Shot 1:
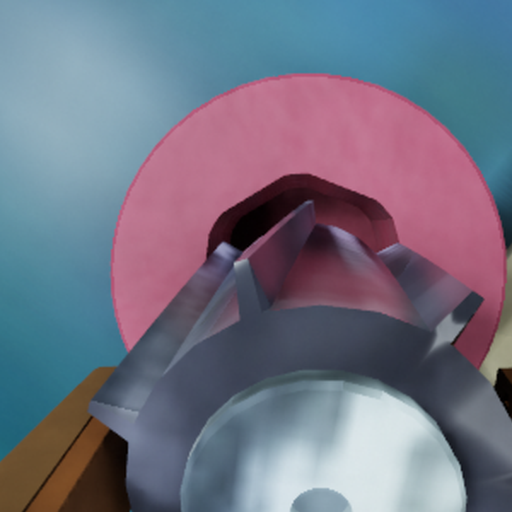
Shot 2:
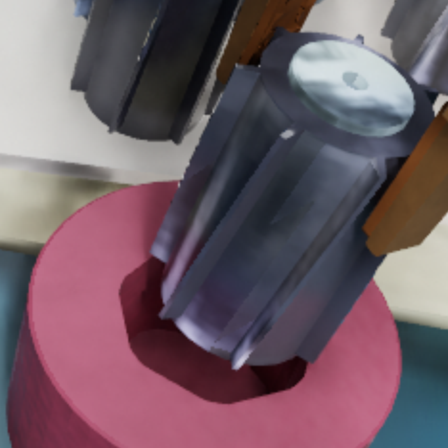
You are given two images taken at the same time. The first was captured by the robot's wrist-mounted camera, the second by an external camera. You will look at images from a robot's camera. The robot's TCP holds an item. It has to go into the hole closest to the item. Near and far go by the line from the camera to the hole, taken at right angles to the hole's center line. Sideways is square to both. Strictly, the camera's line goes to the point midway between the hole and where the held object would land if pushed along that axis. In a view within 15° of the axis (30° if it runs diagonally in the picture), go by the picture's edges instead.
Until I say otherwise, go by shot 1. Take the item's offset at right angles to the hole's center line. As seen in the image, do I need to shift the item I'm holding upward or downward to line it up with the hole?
upward
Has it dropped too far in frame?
Yes
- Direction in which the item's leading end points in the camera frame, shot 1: [0.05, -0.28, 0.96]
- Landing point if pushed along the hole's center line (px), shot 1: (307, 306)
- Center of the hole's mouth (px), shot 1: (303, 283)
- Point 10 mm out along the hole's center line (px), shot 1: (304, 288)
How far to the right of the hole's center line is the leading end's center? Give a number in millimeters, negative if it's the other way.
1.0
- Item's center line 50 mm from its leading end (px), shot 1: (314, 412)
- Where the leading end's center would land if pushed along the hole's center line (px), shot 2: (234, 309)
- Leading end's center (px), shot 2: (237, 302)
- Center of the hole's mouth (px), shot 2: (218, 318)
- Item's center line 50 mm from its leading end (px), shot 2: (317, 152)
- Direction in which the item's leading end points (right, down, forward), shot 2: [-0.28, 0.63, 0.72]
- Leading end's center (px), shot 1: (307, 308)
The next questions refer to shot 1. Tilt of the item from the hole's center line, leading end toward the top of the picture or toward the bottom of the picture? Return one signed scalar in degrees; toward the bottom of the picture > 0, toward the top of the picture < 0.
-7.0
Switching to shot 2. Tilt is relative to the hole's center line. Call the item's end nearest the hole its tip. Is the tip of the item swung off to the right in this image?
No.
